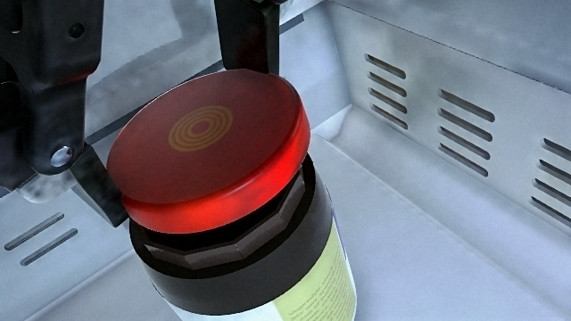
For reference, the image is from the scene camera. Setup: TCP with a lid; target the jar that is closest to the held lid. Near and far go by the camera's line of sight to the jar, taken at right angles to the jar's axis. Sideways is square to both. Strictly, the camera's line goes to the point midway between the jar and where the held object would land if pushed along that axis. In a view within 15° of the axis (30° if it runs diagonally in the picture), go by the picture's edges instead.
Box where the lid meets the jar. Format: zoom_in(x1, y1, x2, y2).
zoom_in(60, 31, 350, 321)
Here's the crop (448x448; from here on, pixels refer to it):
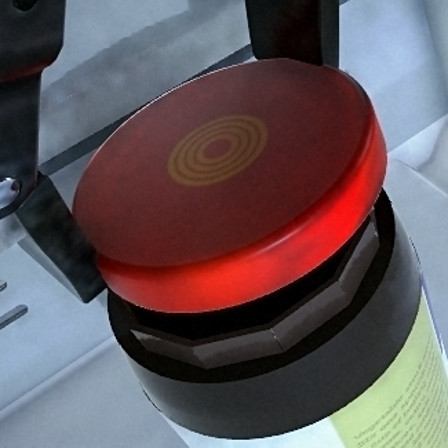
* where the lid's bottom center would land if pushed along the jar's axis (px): (245, 203)
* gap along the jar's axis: 4 mm
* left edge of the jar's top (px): (106, 291)
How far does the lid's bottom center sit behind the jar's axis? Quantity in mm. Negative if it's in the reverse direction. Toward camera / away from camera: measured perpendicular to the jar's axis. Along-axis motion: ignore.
5
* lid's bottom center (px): (238, 188)
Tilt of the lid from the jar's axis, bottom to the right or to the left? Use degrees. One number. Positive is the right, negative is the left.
1
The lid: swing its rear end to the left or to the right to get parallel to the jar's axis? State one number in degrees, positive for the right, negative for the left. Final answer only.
1
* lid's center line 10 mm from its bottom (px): (219, 152)
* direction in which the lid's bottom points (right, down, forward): [0.27, 0.70, 0.66]
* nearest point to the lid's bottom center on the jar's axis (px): (228, 211)
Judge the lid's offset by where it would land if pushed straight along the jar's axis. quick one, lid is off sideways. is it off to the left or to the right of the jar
to the right
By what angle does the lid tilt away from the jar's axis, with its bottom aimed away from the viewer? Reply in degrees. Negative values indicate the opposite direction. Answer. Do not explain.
-1
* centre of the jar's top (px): (235, 226)
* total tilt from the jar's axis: 2°
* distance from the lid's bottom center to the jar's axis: 6 mm
